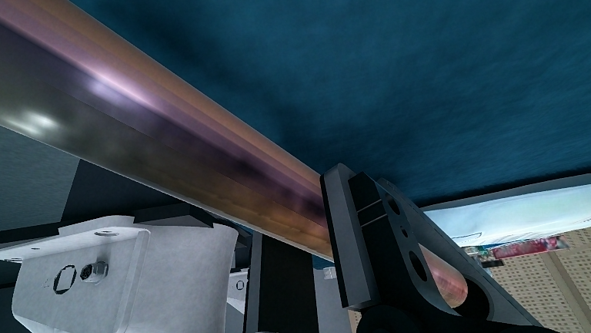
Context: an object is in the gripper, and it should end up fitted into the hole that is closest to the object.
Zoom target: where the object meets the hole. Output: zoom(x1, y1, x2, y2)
zoom(370, 193, 510, 333)
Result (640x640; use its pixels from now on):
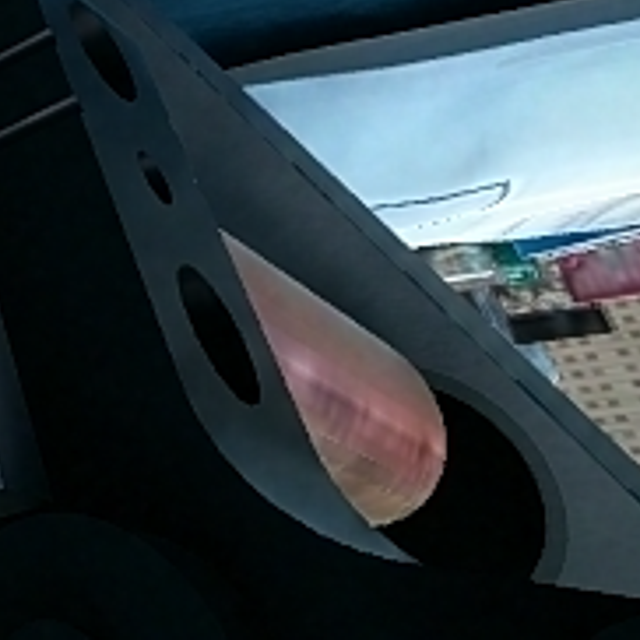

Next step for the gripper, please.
Swing the object's tail end 5 deg right and 14 deg toward the bottom of the picture, pivoting on its leading end. Shift the object 6 mm right and 8 mm toward the bottom of the picture. Then slide it straight in.

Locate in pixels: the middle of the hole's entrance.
(418,490)

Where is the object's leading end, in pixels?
(344,425)

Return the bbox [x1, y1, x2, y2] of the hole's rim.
[306, 381, 544, 607]

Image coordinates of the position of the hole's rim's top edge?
(395,381)

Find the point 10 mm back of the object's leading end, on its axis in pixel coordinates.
(315,409)

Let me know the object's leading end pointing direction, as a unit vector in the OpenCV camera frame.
[0.70, 0.47, 0.54]

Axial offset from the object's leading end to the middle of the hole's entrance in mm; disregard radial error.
Unclear when looking along the axis: probably 0 to 10 mm. A look from the side would help.

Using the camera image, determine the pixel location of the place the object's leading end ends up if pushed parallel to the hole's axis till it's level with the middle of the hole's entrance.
(355,422)

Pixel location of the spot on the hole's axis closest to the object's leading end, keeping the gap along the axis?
(409,496)
